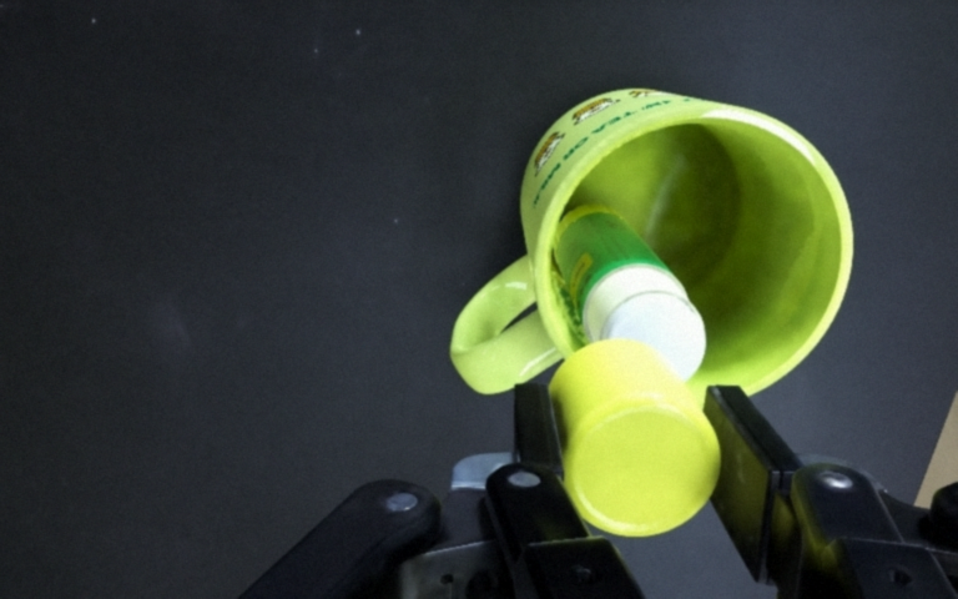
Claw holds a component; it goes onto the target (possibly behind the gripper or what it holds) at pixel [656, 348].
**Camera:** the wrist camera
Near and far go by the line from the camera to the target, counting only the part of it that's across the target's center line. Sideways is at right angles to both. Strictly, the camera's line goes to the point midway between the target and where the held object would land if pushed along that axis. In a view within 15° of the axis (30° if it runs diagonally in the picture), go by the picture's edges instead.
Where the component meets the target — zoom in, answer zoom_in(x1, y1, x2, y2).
zoom_in(440, 249, 790, 599)
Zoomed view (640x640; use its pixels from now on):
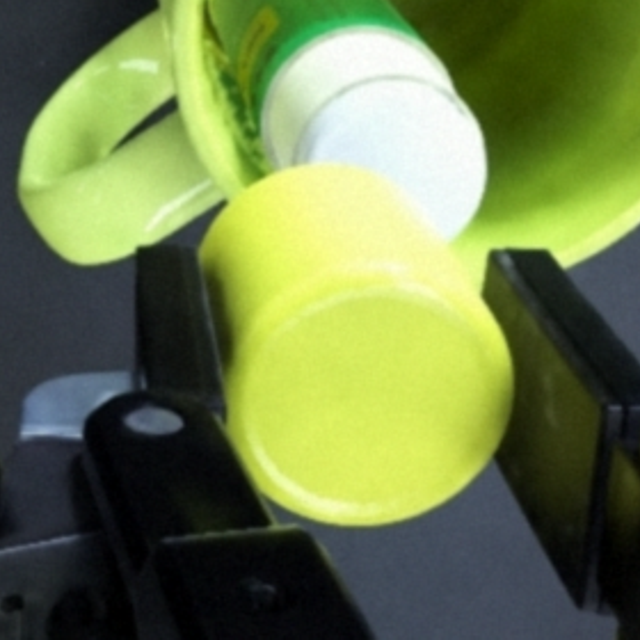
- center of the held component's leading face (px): (319, 282)
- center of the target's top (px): (395, 180)
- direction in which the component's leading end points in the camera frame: [-0.01, -0.29, 0.96]
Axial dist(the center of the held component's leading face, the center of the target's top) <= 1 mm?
no
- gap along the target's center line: 22.8 mm
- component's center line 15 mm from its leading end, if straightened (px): (342, 341)
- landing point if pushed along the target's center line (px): (291, 209)
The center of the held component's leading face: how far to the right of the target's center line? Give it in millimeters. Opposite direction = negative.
-14.3
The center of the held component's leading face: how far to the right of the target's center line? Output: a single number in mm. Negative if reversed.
-14.3
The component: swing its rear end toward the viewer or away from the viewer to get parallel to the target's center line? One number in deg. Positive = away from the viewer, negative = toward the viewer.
1
